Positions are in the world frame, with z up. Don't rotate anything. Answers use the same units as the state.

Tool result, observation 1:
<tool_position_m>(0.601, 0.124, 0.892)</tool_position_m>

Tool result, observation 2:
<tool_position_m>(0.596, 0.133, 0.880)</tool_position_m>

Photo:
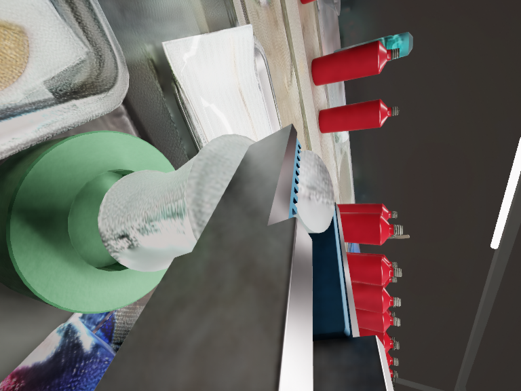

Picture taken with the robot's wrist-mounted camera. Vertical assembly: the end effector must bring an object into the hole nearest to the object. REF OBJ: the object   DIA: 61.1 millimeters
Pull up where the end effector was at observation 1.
(0.601, 0.124, 0.892)

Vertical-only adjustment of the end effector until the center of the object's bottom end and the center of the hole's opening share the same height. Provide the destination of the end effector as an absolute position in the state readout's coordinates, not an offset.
(0.596, 0.133, 0.853)
